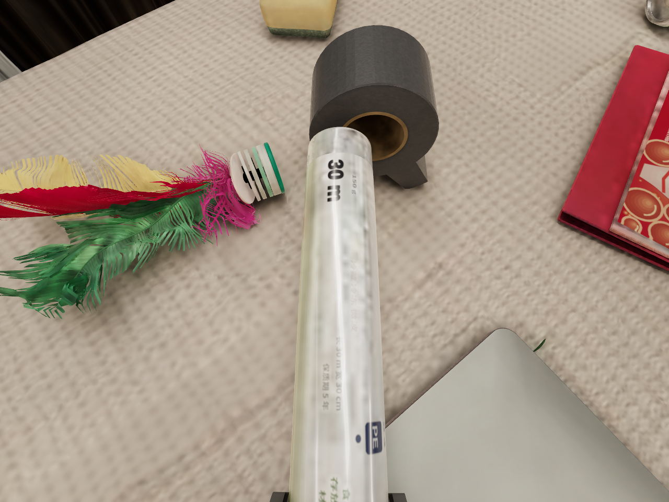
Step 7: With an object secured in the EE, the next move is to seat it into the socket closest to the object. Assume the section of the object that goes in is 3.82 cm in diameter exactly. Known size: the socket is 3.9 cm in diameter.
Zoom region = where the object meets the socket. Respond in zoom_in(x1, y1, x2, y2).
zoom_in(30, 30, 410, 410)
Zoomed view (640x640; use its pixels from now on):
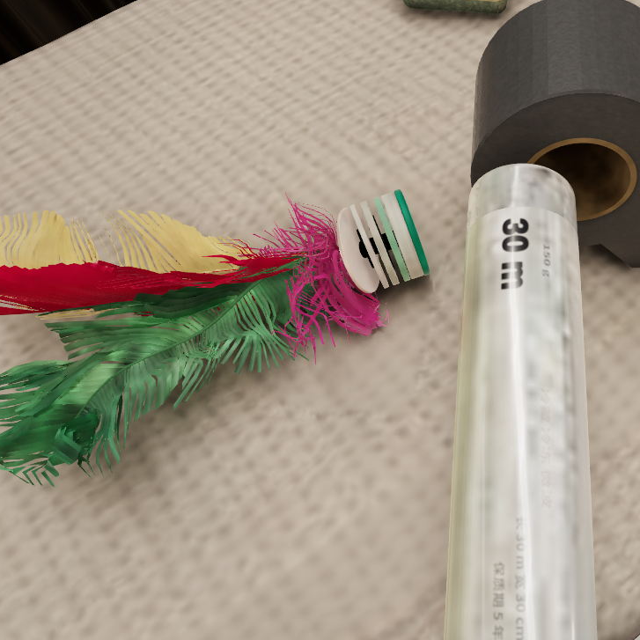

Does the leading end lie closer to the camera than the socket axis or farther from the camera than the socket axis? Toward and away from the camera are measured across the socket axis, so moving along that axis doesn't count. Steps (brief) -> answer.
Leading end at (522, 199), socket at (577, 183)
Gap along the axis ≈ 14.9 mm
Pushed straight in, it lands at (522, 166)
Its miss has a component of 19.3 px closer to the camera
Scale that way ≈ 1.97 px/mm
Offset = 19.3 / 1.97 = 9.8 mm
Answer: Closer
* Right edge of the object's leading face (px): (574, 197)
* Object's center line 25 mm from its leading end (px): (521, 259)
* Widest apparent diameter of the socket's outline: 105 px
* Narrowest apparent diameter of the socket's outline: 74 px
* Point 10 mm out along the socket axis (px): (578, 204)
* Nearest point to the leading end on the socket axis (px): (579, 215)
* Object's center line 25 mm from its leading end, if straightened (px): (521, 259)
